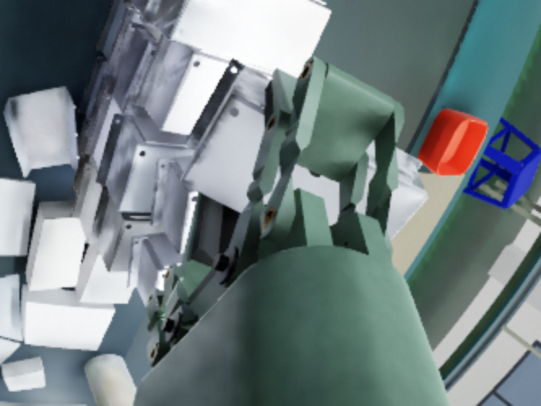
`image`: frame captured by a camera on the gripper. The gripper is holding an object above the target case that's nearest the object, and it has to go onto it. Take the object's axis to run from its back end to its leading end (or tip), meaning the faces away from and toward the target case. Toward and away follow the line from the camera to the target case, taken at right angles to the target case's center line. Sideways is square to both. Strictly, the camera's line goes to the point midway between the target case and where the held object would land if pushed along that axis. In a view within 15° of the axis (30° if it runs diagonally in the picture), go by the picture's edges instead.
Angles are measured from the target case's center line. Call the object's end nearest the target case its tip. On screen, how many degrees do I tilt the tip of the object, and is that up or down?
22.4°, down
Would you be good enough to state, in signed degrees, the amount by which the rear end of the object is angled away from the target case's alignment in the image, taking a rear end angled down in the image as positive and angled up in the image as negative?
+22.4°
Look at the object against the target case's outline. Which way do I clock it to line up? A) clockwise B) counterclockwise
B
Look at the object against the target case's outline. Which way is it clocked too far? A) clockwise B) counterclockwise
A
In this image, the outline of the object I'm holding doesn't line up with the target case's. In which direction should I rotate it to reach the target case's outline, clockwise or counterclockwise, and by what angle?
Counterclockwise, 1.9°.
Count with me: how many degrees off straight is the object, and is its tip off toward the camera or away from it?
30.5 degrees, away from the camera.
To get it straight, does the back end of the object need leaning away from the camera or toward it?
Away from the camera
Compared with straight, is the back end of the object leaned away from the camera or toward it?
Toward the camera
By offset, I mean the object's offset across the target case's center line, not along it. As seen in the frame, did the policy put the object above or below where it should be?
Above
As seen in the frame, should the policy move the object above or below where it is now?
Below
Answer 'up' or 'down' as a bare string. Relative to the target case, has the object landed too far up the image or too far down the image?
up
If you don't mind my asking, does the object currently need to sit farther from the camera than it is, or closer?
farther
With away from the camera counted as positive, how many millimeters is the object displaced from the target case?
-10 mm
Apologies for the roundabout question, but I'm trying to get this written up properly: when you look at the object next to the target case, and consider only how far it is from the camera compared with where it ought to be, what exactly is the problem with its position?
It's too close to the camera
